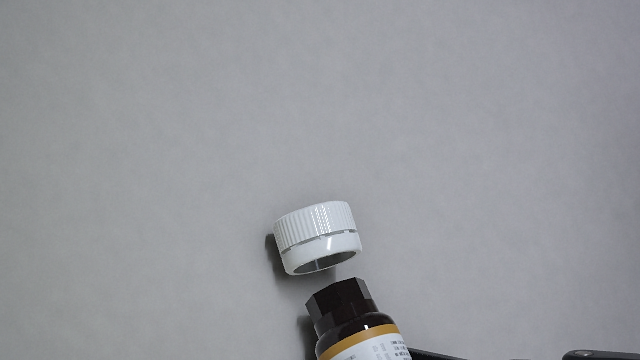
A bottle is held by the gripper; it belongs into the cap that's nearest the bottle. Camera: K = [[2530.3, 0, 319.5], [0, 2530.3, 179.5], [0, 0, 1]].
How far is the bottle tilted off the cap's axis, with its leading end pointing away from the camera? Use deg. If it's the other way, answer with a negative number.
6

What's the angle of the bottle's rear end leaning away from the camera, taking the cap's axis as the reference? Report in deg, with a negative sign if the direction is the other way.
-6

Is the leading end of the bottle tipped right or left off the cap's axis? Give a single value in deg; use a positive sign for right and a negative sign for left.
-7

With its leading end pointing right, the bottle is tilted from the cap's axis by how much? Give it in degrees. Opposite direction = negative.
-7
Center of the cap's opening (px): [324, 262]
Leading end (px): [334, 291]
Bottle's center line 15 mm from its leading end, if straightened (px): [350, 342]
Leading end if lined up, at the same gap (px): [333, 292]
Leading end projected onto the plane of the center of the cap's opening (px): [325, 262]
